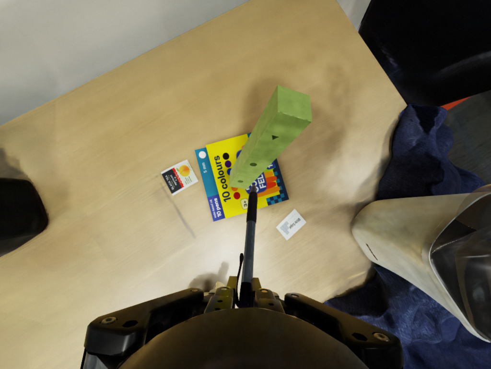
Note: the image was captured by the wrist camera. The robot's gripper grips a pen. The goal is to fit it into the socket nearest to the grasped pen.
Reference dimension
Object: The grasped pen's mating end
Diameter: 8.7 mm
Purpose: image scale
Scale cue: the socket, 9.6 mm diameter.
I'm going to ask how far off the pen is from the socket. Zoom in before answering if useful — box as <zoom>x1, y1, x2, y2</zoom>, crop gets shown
<zoom>220, 120, 320, 220</zoom>
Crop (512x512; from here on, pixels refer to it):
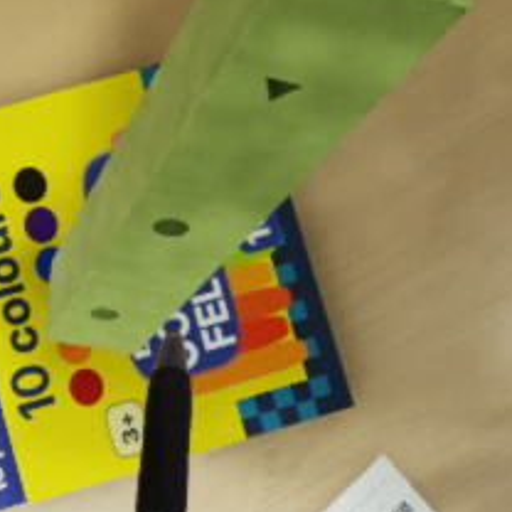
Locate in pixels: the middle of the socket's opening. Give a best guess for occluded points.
[171, 228]
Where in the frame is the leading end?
[173, 333]
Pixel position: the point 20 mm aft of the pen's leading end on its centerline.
[168, 399]
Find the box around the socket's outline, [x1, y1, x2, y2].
[153, 219, 189, 236]
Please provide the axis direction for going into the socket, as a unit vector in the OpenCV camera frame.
[0.06, -0.93, 0.37]
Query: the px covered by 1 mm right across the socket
3.8
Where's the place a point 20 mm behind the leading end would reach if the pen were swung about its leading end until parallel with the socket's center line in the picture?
[169, 411]
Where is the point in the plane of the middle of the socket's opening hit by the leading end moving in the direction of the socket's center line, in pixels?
[179, 218]
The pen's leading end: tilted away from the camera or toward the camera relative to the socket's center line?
away
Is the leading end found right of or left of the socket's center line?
right
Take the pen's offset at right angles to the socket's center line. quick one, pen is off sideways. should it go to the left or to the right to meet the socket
to the left
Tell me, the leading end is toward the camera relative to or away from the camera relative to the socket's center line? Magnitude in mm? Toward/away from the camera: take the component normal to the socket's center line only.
6 mm toward
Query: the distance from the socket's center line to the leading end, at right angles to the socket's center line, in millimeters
6
